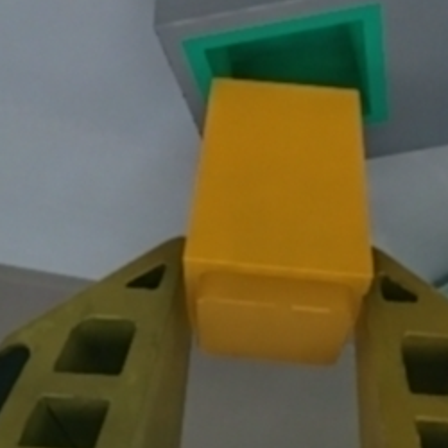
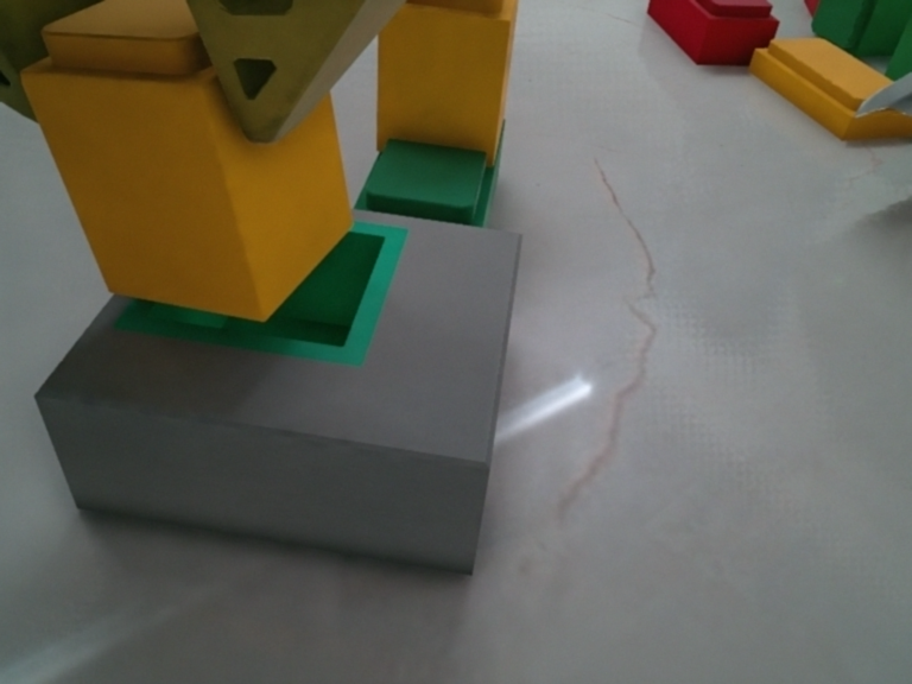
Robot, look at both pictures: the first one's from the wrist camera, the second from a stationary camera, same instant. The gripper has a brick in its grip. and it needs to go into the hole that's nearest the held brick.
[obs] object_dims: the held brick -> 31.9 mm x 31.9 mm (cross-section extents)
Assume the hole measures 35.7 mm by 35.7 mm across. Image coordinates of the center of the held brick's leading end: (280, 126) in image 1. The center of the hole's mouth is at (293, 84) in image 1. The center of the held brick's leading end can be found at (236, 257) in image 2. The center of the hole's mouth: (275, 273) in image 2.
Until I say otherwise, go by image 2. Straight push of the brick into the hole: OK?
No. Tilt the brick's back end 8° right and 5° towards the camera, pivoting on its leading end. Twist it 13° counterclockwise, as seen from its back end. Shift the brick 6.8 mm right and 3.6 mm away from the camera. Then slide it straight in.
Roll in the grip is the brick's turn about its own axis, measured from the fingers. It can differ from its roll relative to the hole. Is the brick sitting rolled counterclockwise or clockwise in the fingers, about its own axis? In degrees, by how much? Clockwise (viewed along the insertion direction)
Clockwise, 5°
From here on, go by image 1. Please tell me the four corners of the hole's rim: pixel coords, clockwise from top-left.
(203, 49), (362, 18), (371, 114), (235, 139)
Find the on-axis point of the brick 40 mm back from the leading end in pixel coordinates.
(271, 315)
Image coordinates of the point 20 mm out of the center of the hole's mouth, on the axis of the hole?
(306, 160)
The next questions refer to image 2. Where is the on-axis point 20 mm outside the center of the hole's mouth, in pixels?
(267, 181)
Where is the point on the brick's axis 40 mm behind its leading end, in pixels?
(171, 30)
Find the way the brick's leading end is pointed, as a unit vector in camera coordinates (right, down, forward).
[0.07, 0.78, 0.62]
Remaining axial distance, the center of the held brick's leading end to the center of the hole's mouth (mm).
6.8 mm
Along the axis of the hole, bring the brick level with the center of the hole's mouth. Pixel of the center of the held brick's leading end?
(240, 287)
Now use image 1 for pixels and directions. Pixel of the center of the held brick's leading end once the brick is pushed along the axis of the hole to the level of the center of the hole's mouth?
(277, 103)
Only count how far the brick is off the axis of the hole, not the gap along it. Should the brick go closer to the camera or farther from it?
Closer
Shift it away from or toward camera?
Toward
